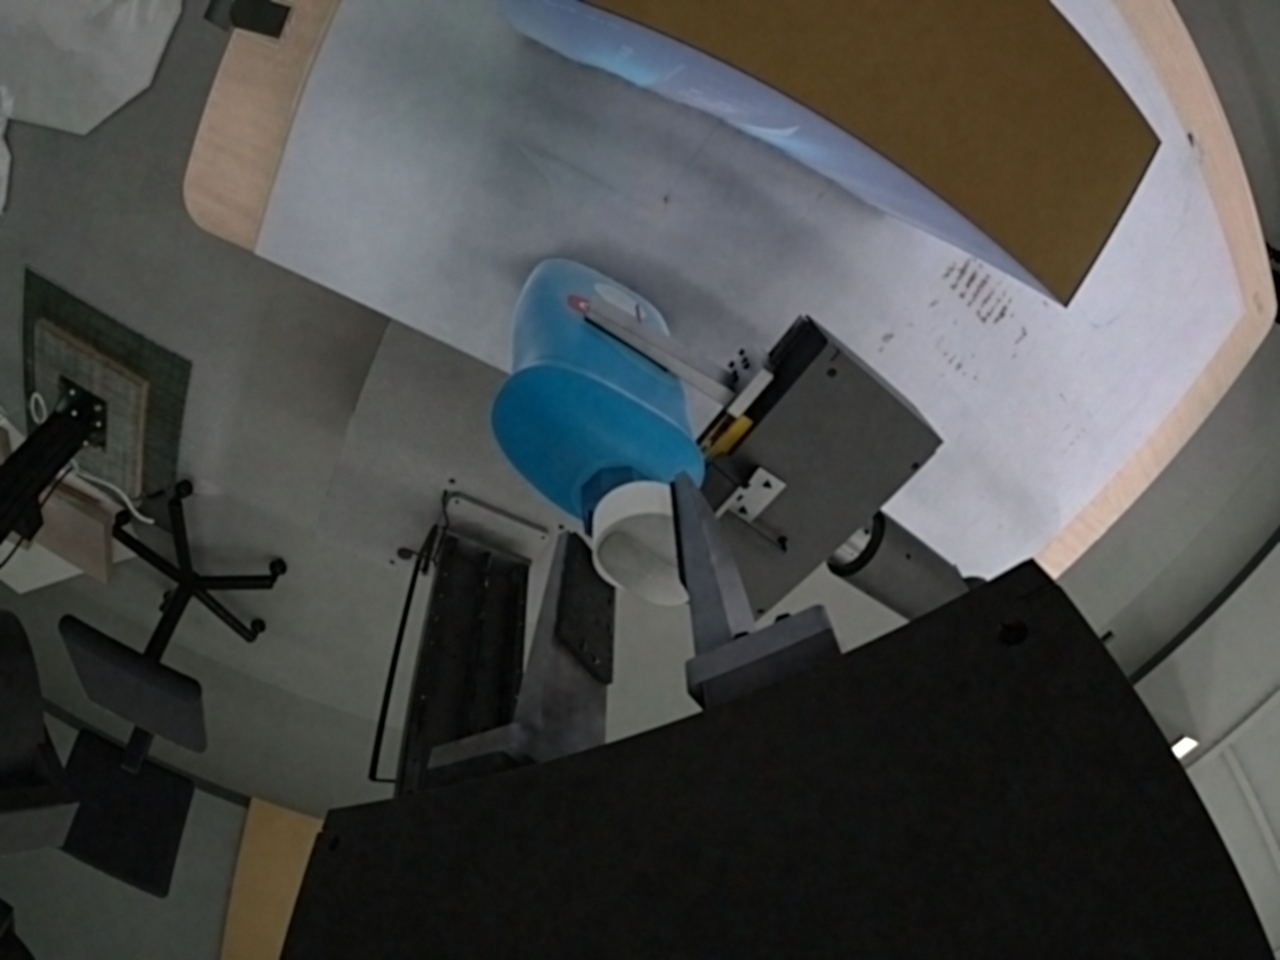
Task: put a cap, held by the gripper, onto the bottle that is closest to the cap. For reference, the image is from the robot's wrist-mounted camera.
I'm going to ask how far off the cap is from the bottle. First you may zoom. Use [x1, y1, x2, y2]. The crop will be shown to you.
[550, 410, 740, 600]
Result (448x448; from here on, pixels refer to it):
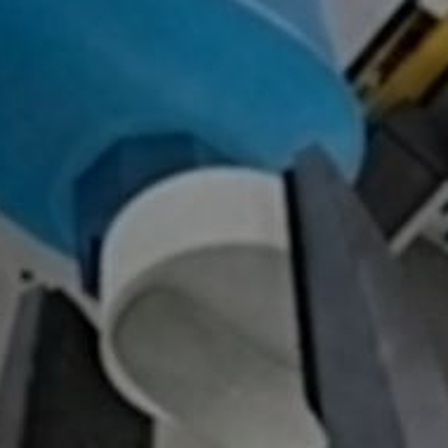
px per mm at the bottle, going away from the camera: 5.4
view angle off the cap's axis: 41°
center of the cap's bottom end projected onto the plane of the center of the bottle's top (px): (216, 241)
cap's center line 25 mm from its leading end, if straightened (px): (238, 398)
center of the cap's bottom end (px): (219, 261)
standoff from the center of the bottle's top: 4 mm
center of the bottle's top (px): (166, 258)

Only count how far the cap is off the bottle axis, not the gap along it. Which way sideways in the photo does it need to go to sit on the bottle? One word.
left

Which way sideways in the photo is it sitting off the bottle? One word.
right

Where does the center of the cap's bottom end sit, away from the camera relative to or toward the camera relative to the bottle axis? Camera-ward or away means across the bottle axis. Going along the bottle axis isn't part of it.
toward

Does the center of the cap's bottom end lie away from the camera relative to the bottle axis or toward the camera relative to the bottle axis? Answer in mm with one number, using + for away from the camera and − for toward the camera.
-2
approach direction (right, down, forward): [-0.09, -0.61, 0.79]
